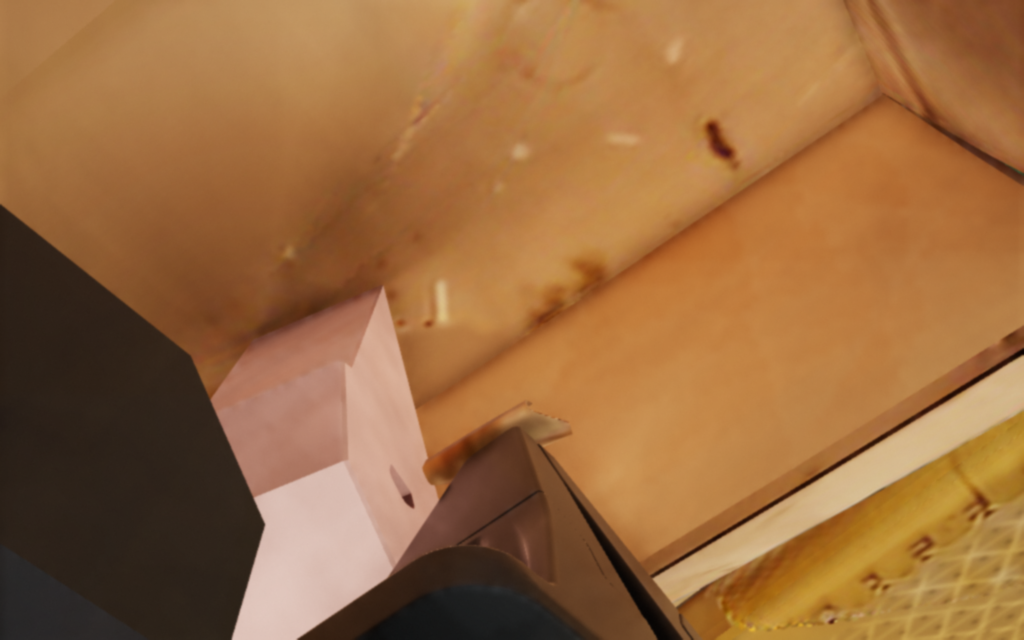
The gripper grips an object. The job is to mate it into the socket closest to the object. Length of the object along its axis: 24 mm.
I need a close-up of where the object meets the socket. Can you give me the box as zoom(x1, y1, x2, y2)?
zoom(320, 370, 570, 620)
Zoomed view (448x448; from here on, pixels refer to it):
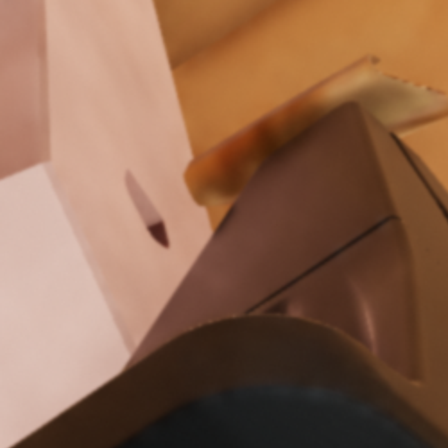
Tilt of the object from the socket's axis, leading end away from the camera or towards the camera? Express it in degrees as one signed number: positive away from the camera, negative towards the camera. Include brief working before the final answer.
If it were straight, the object would be seen about 76° from end-on
It's seen about 71° from end-on
Its rear end leans 76 - 71 = 5° towards the camera, so its leading end points away from the camera
Answer: 5
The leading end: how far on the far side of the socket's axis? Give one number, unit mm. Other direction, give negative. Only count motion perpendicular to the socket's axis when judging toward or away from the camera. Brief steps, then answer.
Leading end at (190, 186), socket at (147, 212)
Gap along the axis ≈ 4.4 mm
Pushed straight in, it lands at (143, 204)
Its miss has a component of 0.3 px towards the camera
Scale that way ≈ 3.04 px/mm
Offset = 0.3 / 3.04 = 0.1 mm
Answer: -0.1
